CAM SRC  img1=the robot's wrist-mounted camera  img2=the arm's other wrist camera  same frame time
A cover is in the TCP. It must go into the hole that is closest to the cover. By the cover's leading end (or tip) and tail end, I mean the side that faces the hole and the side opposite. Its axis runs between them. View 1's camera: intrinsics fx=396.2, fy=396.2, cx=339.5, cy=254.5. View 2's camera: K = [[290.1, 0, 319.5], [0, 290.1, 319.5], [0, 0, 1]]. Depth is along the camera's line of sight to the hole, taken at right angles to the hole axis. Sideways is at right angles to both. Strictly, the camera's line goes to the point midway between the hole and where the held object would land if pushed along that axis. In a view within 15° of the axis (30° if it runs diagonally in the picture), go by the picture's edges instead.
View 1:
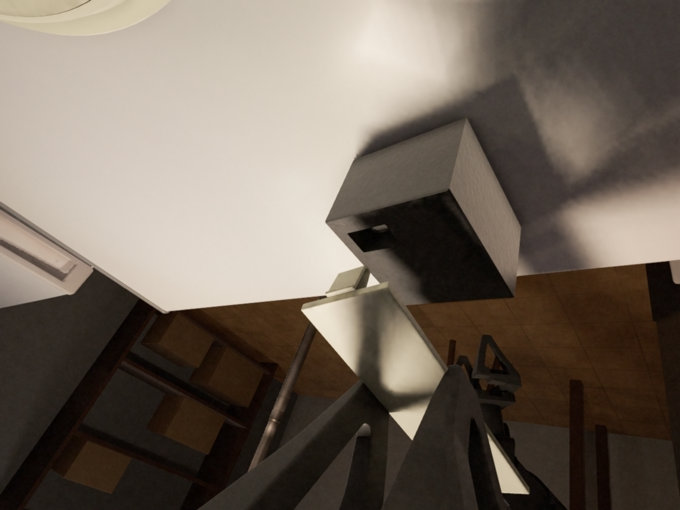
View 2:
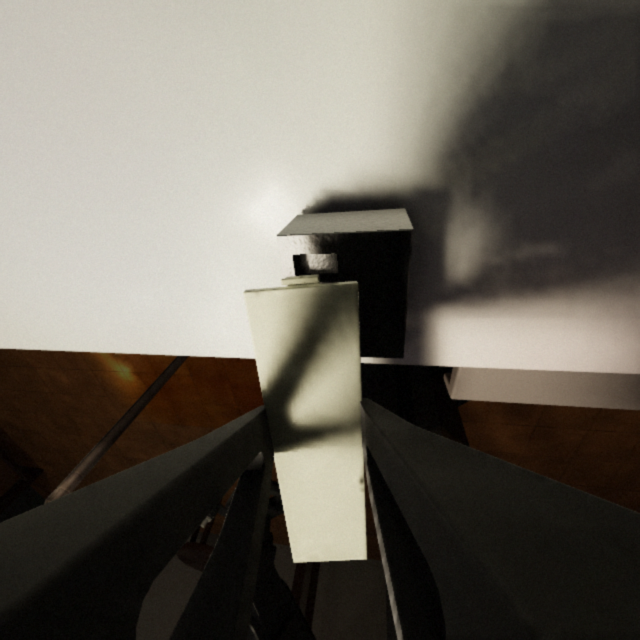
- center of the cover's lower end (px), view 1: (355, 270)
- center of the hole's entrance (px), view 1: (373, 239)
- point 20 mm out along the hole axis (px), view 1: (354, 292)
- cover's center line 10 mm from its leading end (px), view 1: (346, 295)
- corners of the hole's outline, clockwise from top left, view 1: (346, 233), (385, 224), (401, 245), (363, 252)
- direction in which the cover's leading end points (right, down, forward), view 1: [0.27, -0.63, 0.73]
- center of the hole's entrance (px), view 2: (315, 268)
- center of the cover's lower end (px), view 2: (303, 280)
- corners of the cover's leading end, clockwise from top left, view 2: (286, 275), (319, 273), (320, 284), (288, 287)
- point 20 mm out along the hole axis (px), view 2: (303, 295)
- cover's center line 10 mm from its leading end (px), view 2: (301, 289)
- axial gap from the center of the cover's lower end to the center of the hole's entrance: 13.5 mm
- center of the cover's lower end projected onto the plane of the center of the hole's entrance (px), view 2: (312, 263)
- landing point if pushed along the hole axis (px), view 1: (367, 236)

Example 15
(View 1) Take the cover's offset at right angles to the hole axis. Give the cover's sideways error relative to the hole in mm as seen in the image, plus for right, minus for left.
-2.0 mm

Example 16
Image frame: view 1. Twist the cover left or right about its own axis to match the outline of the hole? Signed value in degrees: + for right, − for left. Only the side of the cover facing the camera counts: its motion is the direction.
0

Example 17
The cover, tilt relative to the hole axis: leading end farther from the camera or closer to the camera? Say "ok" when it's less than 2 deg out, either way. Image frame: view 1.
farther

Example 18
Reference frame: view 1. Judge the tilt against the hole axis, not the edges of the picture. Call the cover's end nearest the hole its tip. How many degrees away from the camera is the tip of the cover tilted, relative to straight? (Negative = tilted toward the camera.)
14°

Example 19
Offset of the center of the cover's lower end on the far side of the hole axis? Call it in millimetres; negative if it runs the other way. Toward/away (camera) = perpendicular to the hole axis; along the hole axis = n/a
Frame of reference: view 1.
-0.5

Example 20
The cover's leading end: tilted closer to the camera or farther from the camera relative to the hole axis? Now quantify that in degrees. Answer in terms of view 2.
farther, 13 deg

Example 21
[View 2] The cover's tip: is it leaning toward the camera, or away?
away
